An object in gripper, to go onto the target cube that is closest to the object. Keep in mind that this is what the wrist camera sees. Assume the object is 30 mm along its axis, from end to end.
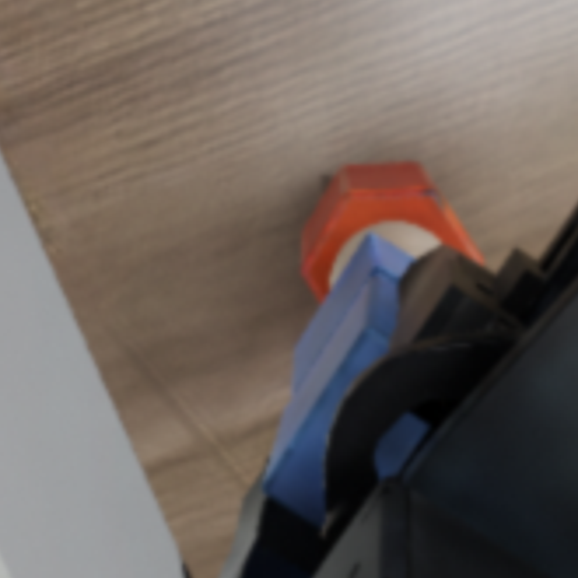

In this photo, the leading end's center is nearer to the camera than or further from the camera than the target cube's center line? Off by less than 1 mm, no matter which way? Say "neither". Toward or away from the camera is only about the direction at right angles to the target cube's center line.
Nearer

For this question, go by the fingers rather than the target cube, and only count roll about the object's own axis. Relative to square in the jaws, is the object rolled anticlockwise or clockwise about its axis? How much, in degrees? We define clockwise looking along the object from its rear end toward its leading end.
1° anticlockwise

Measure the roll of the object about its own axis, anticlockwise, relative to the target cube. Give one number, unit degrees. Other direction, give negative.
0

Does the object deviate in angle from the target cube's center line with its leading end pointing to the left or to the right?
Right

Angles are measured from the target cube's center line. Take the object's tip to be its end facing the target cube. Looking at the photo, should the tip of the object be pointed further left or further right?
It should be pointed further left.
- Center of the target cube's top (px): (399, 374)
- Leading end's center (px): (400, 390)
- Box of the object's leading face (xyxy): [279, 271, 523, 506]
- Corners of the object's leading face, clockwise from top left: (372, 271), (523, 366), (427, 506), (279, 413)
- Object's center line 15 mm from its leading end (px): (400, 424)
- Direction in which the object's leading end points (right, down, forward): [0.07, -0.12, 0.99]
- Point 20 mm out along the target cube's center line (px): (409, 418)
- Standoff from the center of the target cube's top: 12.0 mm
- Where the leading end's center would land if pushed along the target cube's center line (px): (394, 365)
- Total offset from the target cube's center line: 1.8 mm
